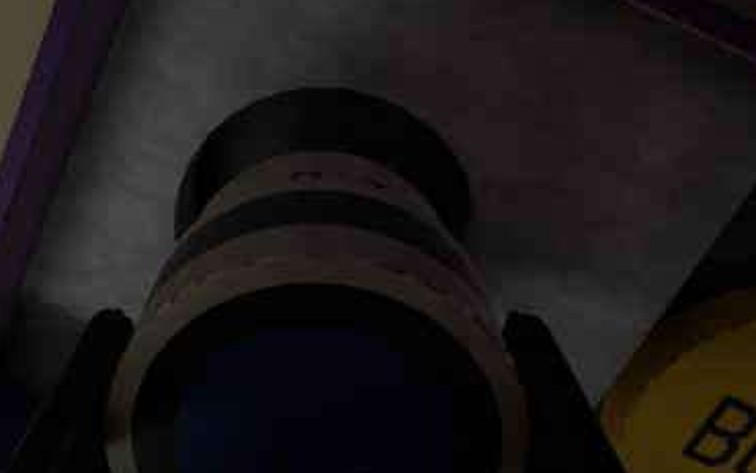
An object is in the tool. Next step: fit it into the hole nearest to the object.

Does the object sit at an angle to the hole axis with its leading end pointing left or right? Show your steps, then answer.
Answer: Leading end at x=318, y=275
30 mm back along its center line: x=316, y=372
If it were straight, that would be at x=303, y=369
The difference has a component of 13.5 px right
At about 6.82 px/mm, that's 13.5 / 6.82 = 2.0 mm
Its rear end leans asin(2.0 / 30) = 4° that way, so its leading end points left
Answer: left
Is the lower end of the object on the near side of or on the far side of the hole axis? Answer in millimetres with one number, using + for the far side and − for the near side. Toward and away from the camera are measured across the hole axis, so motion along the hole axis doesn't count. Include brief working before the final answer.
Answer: Leading end at x=318, y=275, hole at x=323, y=235
Gap along the axis ≈ 5.1 mm
Pushed straight in, it lands at x=320, y=263
Its miss has a component of 27.5 px to the far side
Scale that way ≈ 4.78 px/mm
Offset = 27.5 / 4.78 = 5.8 mm
Answer: 5.8
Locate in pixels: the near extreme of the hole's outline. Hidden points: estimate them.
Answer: x=347, y=88
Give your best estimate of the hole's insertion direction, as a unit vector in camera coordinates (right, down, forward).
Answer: [0.11, -0.29, 0.95]
